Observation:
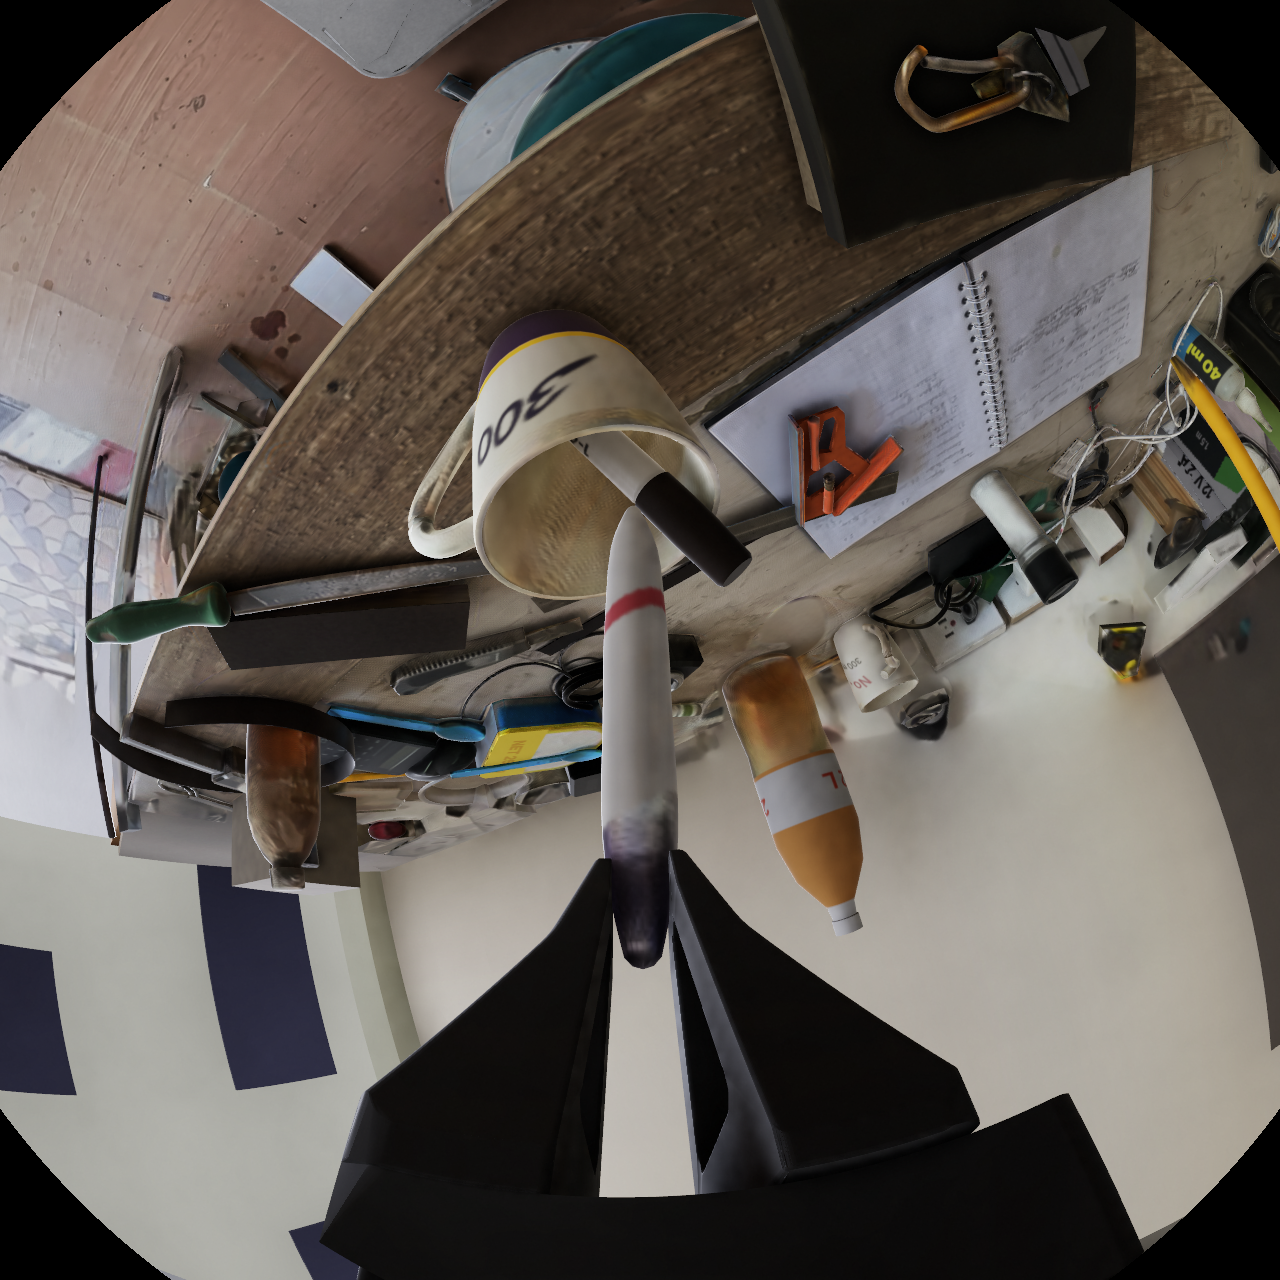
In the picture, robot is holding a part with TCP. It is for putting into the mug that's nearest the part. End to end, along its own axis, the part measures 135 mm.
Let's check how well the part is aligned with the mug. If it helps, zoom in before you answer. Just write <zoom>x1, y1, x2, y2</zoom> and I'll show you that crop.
<zoom>350, 180, 930, 760</zoom>
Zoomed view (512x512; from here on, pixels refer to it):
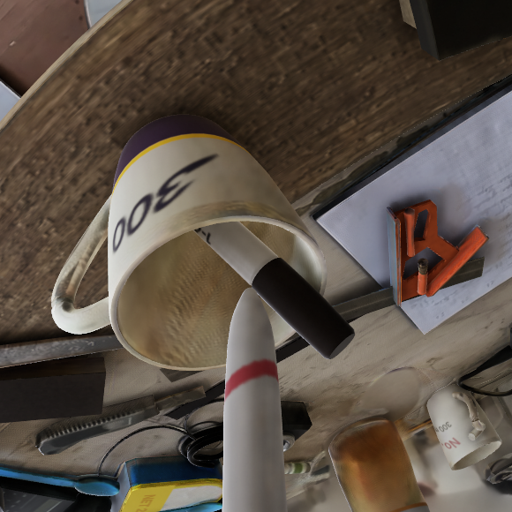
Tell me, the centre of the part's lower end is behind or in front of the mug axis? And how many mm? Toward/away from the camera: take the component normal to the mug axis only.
4 mm in front
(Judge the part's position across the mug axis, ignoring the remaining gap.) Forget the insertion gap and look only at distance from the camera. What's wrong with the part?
Too close to the camera.
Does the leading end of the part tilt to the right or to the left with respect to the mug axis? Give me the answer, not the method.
Right
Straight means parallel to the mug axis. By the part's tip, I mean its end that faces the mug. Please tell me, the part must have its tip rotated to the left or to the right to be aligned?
To the left.
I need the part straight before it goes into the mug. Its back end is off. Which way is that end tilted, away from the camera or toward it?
Toward the camera.
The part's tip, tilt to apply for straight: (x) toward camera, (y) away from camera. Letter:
x
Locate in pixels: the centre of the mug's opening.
(221, 303)
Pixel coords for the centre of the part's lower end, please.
(249, 288)
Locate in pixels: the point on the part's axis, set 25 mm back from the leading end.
(250, 336)
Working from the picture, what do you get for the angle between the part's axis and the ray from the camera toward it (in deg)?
39.5
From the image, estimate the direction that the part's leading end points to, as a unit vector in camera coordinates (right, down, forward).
[-0.02, -0.80, 0.60]
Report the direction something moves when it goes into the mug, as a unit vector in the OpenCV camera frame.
[-0.29, -0.84, 0.46]
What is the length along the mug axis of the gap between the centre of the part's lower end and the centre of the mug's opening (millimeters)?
1
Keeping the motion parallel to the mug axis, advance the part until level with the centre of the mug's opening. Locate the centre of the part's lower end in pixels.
(248, 286)
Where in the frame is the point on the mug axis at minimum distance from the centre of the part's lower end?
(222, 306)
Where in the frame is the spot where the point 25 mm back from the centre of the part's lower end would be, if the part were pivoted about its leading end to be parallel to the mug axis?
(270, 340)
